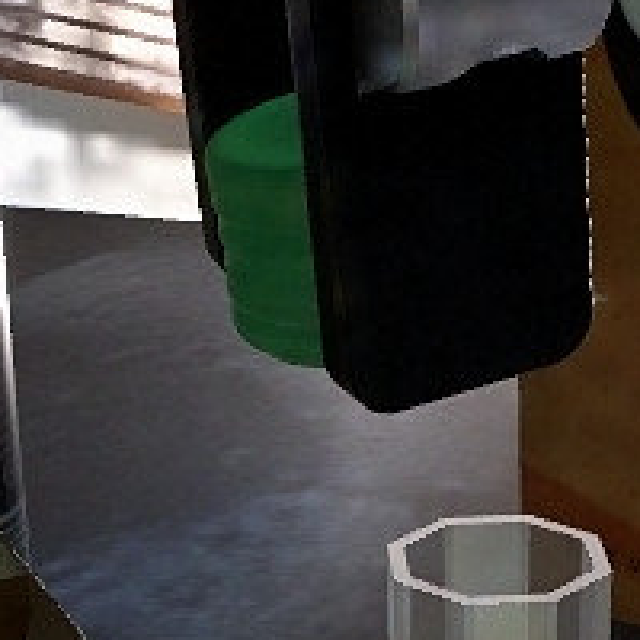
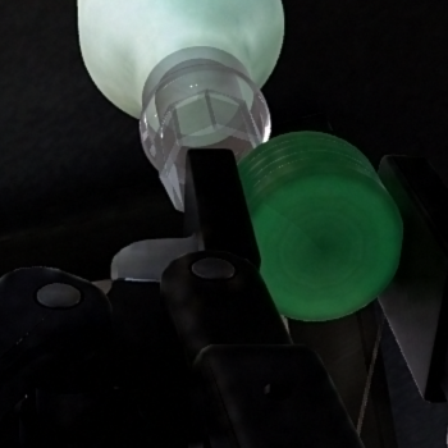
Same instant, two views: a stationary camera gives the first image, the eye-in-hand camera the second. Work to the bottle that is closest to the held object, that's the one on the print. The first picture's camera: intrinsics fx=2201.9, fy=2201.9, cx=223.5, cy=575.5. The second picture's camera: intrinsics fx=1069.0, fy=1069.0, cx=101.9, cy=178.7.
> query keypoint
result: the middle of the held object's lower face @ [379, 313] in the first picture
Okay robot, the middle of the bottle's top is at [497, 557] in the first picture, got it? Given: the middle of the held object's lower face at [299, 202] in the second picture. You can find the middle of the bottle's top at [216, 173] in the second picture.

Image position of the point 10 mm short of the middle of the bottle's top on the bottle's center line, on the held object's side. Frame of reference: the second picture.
[223, 203]
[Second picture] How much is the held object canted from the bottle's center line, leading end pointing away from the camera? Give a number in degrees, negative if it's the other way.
9.8
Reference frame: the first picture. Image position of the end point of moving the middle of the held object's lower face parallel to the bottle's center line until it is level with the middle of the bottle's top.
[383, 527]
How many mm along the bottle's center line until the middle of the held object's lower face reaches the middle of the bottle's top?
20.4 mm
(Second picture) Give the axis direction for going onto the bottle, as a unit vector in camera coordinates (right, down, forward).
[-0.03, -0.51, 0.86]
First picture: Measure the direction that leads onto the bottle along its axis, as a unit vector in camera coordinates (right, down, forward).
[0.04, 0.91, 0.41]
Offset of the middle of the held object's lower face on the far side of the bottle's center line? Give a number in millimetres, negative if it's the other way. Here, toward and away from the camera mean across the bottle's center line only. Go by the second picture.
-2.7
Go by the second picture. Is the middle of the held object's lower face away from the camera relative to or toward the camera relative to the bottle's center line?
Toward
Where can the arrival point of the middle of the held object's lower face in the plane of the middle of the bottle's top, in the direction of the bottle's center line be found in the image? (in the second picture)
[277, 141]
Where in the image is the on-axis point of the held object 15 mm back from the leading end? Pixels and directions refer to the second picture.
[316, 240]
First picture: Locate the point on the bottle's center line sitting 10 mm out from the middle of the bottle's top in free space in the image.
[498, 451]
